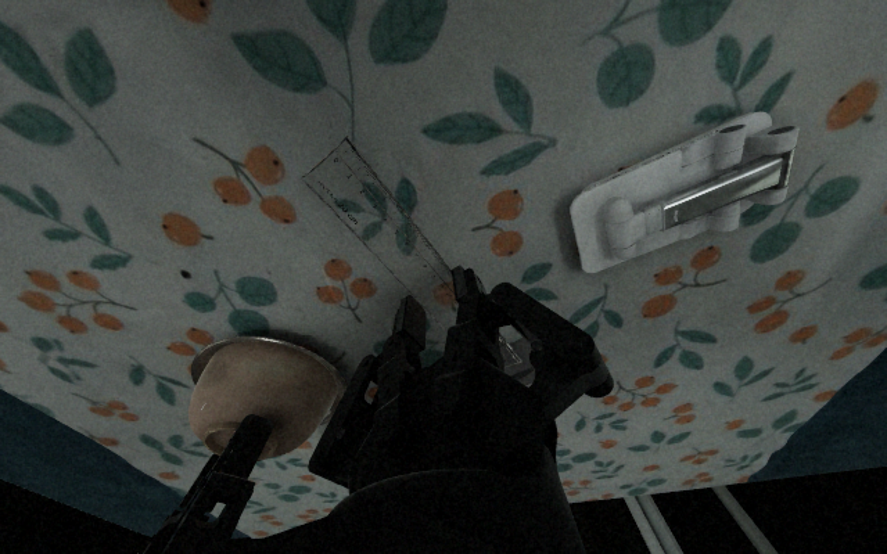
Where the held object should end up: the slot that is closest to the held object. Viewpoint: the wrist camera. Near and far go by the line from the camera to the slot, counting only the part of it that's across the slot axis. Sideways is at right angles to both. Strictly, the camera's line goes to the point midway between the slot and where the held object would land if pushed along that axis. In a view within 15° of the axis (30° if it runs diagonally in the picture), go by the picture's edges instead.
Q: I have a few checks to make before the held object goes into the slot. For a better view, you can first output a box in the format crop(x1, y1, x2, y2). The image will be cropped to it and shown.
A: crop(390, 270, 570, 450)
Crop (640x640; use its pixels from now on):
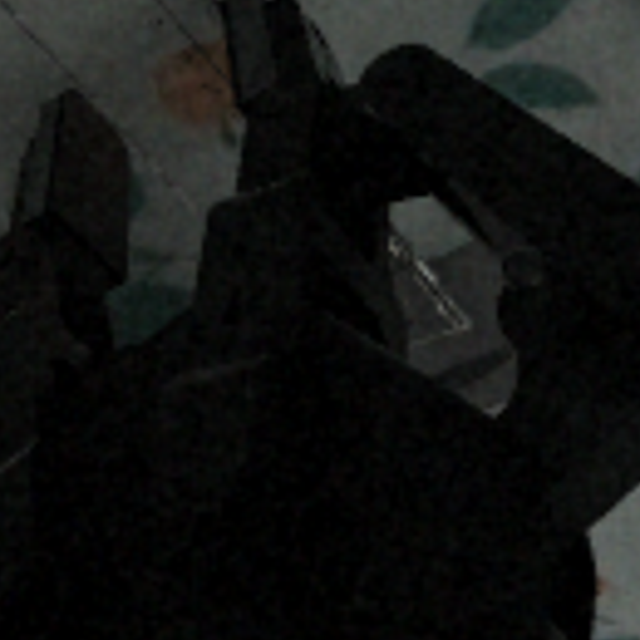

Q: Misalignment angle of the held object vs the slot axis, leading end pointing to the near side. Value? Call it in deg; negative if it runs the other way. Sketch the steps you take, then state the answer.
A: If it were straight, the held object would be seen about 40° from end-on
It's seen about 40° from end-on
Its tail end leans 40 - 40 = 0°
Final answer: 0

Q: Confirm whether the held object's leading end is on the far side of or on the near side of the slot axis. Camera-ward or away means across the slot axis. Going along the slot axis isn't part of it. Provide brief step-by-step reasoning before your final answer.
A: Leading end at (405, 348), slot at (437, 385)
Gap along the axis ≈ 1.3 mm
Pushed straight in, it lands at (408, 351)
Its miss has a component of 45.2 px to the far side
Scale that way ≈ 3.38 px/mm
Offset = 45.2 / 3.38 = 13.4 mm
Final answer: far side
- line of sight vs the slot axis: 38°
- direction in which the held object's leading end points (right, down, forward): [0.56, 0.68, 0.47]
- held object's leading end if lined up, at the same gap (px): (434, 383)
